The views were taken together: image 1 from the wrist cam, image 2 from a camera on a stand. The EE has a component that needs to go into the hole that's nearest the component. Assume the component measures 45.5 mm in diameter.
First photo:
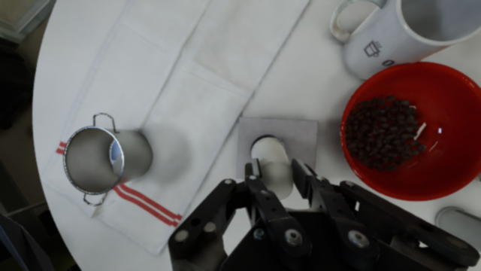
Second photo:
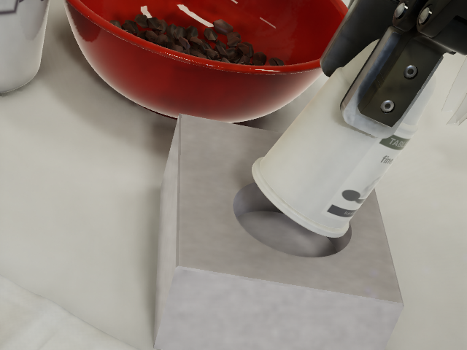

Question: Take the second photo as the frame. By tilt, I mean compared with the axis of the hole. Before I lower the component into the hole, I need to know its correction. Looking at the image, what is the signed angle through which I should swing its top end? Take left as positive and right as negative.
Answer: 17°
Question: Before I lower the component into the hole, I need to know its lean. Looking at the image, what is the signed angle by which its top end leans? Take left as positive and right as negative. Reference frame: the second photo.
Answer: -17°
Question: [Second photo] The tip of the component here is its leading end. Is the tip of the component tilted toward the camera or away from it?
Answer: toward
